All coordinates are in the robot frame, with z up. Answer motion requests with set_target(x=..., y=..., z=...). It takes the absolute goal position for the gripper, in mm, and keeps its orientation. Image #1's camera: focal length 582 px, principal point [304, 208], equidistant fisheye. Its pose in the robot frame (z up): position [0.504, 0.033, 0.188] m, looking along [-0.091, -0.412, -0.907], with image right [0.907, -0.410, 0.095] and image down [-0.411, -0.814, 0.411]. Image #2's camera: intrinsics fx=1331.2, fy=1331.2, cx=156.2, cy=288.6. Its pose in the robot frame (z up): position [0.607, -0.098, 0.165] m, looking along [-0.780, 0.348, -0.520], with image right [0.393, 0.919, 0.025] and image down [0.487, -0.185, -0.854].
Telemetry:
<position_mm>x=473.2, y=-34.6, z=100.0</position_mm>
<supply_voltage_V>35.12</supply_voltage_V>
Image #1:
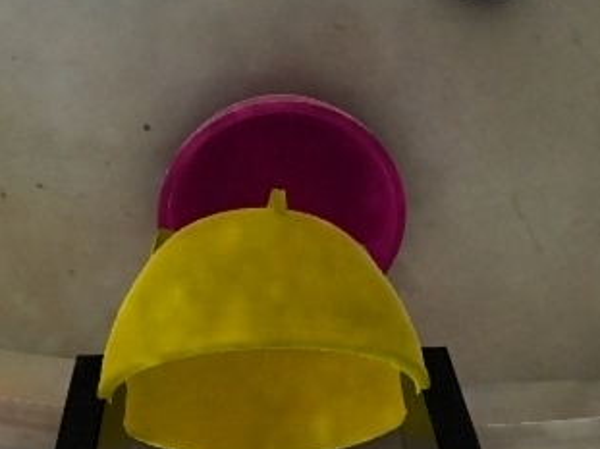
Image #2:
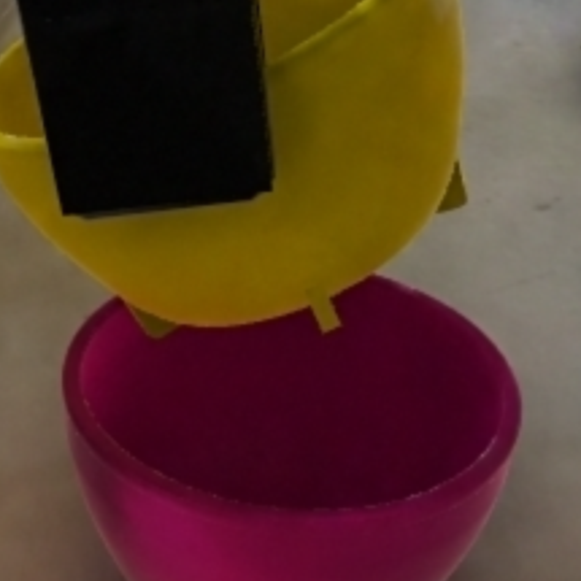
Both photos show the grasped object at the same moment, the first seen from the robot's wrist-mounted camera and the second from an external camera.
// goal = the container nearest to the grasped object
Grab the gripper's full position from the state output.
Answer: x=473.2, y=-34.6, z=100.0
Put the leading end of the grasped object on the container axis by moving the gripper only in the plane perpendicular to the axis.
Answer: set_target(x=478.7, y=-37.2, z=100.0)
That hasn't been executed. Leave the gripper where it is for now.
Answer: set_target(x=473.2, y=-34.6, z=100.0)
